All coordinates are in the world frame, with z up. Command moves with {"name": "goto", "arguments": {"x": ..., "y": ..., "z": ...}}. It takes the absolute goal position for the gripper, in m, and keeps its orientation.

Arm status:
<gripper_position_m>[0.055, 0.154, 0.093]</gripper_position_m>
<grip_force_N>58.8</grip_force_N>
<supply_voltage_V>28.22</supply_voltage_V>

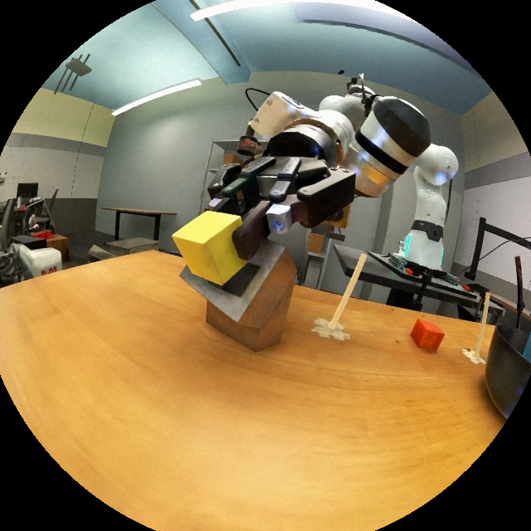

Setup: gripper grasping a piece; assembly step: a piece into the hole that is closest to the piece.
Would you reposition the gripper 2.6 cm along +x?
{"name": "goto", "arguments": {"x": 0.081, "y": 0.154, "z": 0.093}}
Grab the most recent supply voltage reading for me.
28.22 V
